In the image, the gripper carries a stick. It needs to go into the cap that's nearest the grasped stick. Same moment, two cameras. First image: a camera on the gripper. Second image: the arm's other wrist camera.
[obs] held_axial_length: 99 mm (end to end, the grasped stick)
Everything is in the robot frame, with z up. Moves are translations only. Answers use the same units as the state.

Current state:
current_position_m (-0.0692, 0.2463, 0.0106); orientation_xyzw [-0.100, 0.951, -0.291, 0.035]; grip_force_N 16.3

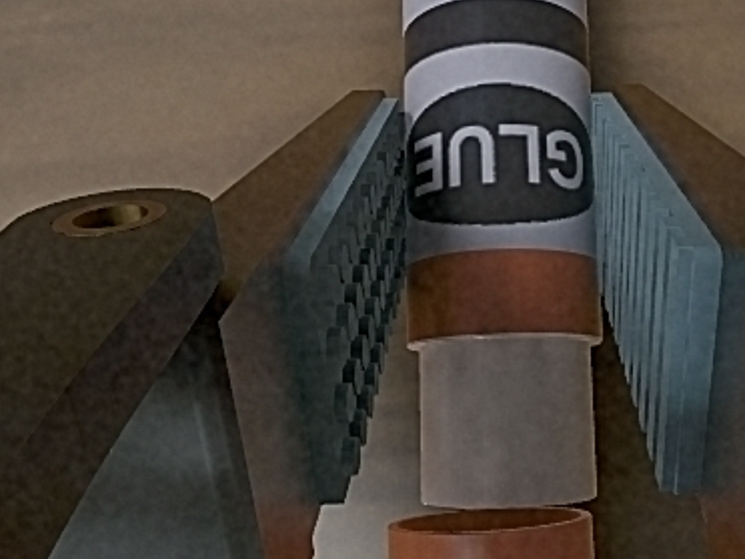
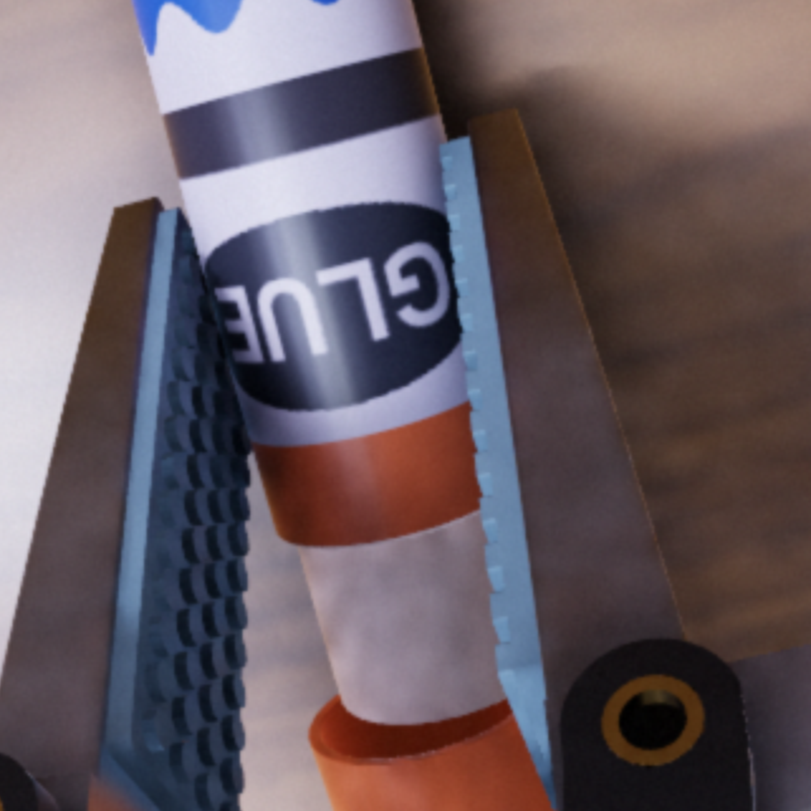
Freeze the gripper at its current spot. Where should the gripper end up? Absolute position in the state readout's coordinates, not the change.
(-0.0692, 0.2463, 0.0106)
